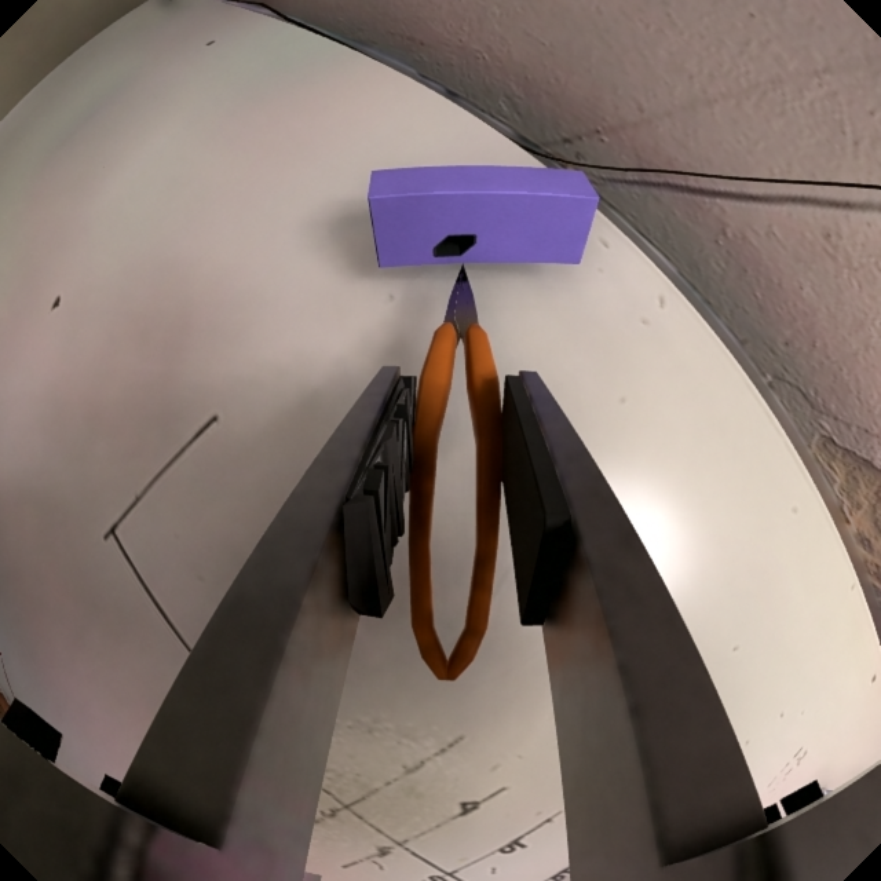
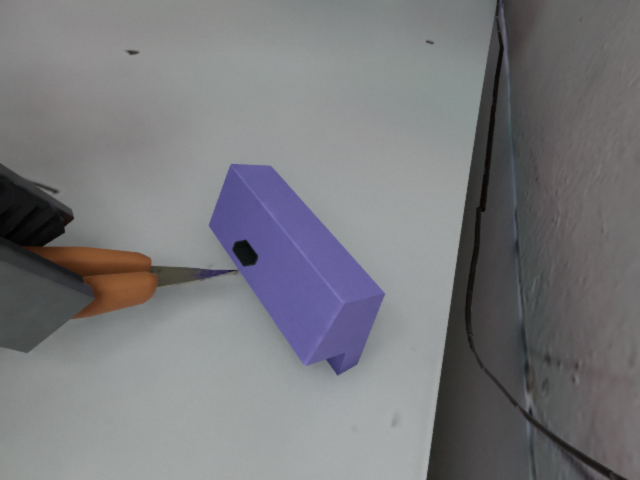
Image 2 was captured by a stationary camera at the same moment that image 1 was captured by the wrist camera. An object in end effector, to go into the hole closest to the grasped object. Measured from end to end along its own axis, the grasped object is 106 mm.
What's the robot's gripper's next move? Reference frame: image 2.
Swing the object's rear end 4.0 deg down in the image and 4.3 deg towards the camera, pivoting on its leading end. Move the object 5.6 mm up in the image and 2.7 mm towards the camera. Then slide it straight in.
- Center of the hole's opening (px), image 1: [454, 245]
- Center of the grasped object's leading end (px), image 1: [462, 264]
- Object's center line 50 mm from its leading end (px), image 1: [458, 412]
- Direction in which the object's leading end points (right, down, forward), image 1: [0.05, -0.90, 0.43]
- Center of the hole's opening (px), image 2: [244, 253]
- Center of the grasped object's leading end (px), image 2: [237, 272]
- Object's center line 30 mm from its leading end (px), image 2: [139, 277]
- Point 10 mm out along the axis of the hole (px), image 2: [216, 256]
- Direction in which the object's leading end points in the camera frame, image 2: [0.78, -0.01, 0.62]
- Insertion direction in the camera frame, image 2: [0.73, -0.07, 0.68]
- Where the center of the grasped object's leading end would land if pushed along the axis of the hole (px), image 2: [242, 271]
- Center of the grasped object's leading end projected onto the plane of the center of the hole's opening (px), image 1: [461, 260]
